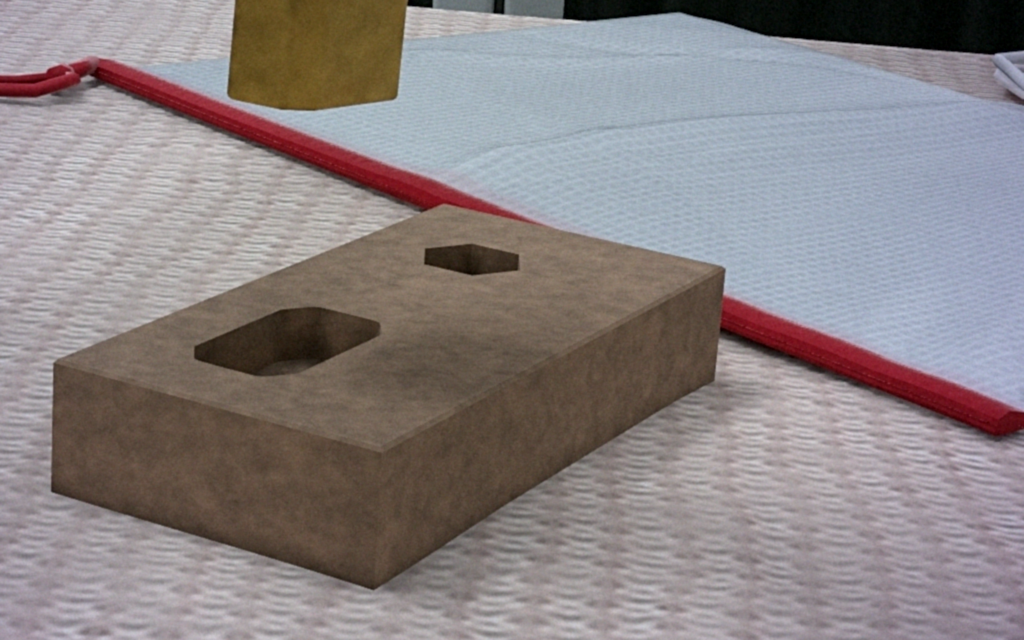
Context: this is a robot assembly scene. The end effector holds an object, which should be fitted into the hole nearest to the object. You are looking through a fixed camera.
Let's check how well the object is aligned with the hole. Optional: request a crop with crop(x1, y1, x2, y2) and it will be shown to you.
crop(0, 20, 520, 540)
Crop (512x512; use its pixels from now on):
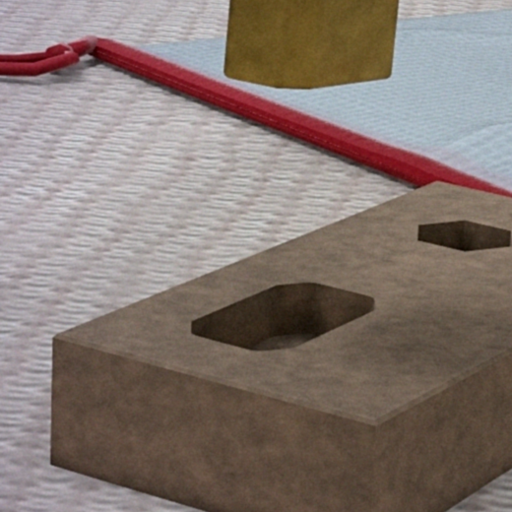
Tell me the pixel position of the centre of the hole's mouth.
(285, 315)
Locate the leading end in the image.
(308, 76)
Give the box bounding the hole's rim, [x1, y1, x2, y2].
[190, 283, 375, 350]
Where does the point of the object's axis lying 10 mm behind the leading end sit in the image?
(314, 20)
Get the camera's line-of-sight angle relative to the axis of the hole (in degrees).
71°
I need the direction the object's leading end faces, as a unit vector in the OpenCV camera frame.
[-0.11, 0.97, 0.23]
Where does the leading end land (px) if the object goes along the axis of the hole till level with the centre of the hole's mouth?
(297, 308)
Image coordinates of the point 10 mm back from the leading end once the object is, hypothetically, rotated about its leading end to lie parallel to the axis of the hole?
(311, 20)
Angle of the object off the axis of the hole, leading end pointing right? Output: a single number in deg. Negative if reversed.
-3
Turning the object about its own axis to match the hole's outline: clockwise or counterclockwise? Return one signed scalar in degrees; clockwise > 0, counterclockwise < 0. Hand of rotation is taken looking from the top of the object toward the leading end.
-1
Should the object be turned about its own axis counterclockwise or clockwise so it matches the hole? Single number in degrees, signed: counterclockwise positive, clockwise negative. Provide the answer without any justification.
+1
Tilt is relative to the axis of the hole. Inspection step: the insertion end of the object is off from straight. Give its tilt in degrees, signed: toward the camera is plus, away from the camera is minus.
5°
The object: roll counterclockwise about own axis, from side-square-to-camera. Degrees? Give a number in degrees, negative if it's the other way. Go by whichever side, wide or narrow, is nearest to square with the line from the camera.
-33
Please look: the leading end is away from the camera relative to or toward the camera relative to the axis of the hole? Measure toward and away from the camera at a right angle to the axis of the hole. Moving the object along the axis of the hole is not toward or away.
Away
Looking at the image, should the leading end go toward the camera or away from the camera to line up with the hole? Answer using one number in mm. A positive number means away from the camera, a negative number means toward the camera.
-4.1
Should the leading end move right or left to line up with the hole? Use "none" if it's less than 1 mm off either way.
Left
